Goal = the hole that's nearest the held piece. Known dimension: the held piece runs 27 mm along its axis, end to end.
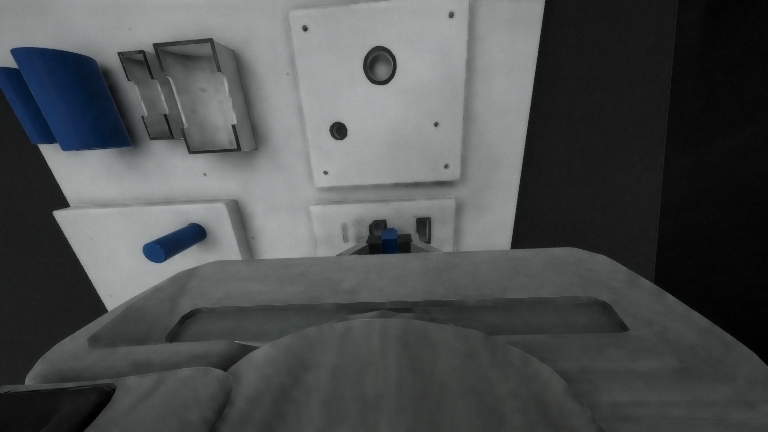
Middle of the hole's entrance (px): (378, 233)
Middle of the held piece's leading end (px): (390, 237)
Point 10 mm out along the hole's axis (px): (377, 238)
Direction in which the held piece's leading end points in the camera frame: [0.03, -0.31, 0.95]
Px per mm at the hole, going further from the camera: 1.1
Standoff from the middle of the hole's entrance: 3.5 mm
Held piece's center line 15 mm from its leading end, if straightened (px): (389, 245)
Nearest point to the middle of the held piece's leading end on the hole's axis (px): (378, 234)
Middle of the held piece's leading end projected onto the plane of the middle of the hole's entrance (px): (390, 235)
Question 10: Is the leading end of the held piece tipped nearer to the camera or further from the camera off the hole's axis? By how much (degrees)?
2 degrees further
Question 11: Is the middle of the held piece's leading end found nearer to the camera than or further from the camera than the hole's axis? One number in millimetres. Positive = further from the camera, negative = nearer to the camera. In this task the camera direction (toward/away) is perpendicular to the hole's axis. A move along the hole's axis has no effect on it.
1.3
